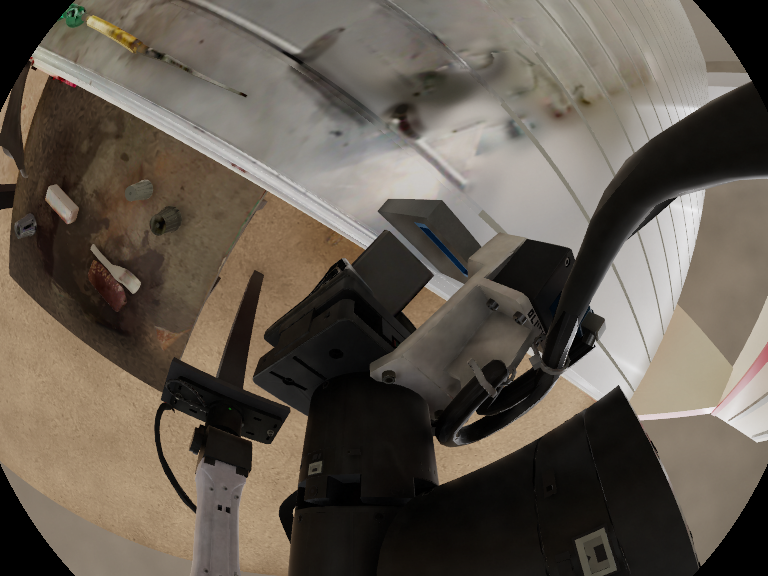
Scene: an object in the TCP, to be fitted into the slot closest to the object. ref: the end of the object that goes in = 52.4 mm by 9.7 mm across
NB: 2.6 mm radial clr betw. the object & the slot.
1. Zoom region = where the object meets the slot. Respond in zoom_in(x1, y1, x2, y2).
zoom_in(330, 140, 490, 300)
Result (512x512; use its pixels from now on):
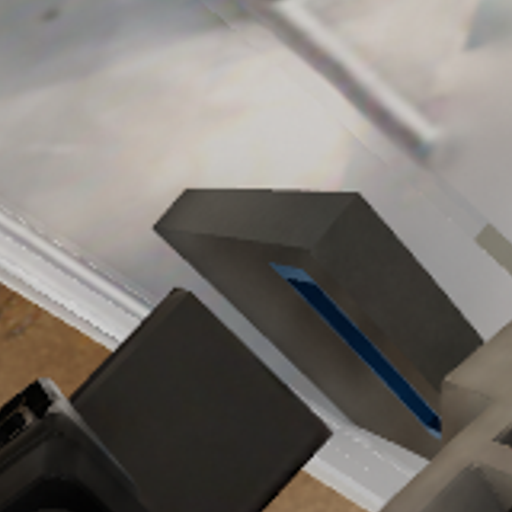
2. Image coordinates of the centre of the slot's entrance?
[375, 361]
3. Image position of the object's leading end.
[258, 361]
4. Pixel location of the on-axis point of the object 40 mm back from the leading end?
[146, 490]
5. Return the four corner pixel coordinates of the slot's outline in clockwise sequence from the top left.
[283, 276], [314, 283], [459, 441], [425, 426]
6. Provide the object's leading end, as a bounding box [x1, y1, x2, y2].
[175, 285, 334, 433]
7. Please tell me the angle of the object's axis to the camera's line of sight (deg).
82.2 deg
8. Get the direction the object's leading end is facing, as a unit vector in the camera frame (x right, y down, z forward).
[0.65, -0.76, -0.01]
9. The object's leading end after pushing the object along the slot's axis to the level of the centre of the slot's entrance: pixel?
[305, 304]
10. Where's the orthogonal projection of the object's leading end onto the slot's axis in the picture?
[329, 419]
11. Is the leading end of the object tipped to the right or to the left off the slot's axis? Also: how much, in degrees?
Right, 1.1 deg
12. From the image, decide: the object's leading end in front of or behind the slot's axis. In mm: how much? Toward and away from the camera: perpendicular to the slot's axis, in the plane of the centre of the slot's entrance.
Can't tell exactly from this view: somewhere between 11.0 mm in front and 4.0 mm behind. A closer look or another angle would help.
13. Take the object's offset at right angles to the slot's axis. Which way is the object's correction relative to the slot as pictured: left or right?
Right
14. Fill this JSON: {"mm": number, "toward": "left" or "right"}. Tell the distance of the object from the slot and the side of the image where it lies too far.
{"mm": 21.4, "toward": "left"}
